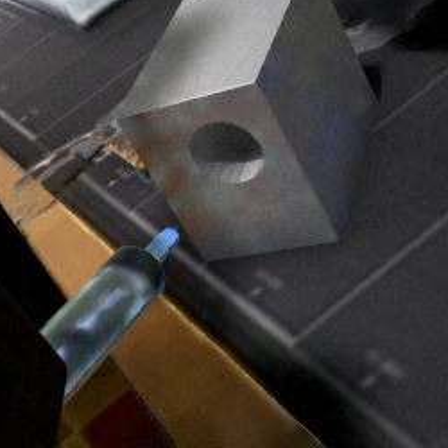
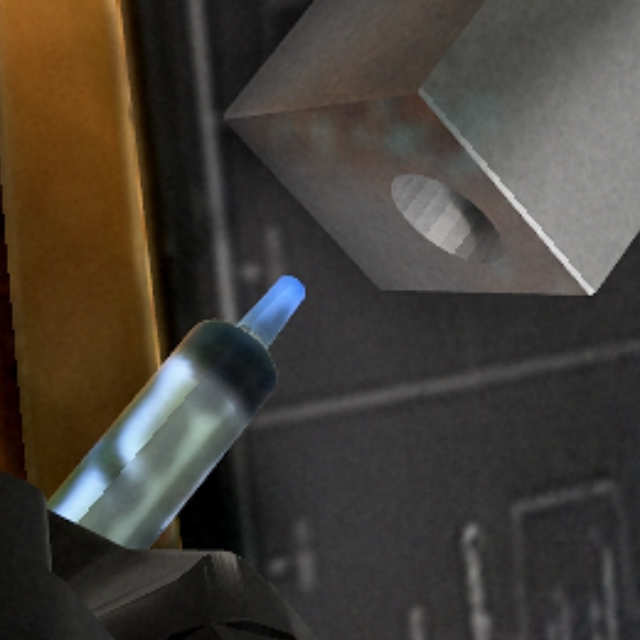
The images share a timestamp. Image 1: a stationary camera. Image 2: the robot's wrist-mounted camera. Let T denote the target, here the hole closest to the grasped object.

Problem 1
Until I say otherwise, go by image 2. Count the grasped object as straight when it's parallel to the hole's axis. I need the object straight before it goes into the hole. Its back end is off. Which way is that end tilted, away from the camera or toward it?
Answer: Toward the camera.
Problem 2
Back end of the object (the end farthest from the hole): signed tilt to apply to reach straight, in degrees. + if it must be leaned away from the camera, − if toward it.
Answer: 13°
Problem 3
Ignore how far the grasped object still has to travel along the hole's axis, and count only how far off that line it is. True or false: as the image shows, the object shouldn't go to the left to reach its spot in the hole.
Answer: True
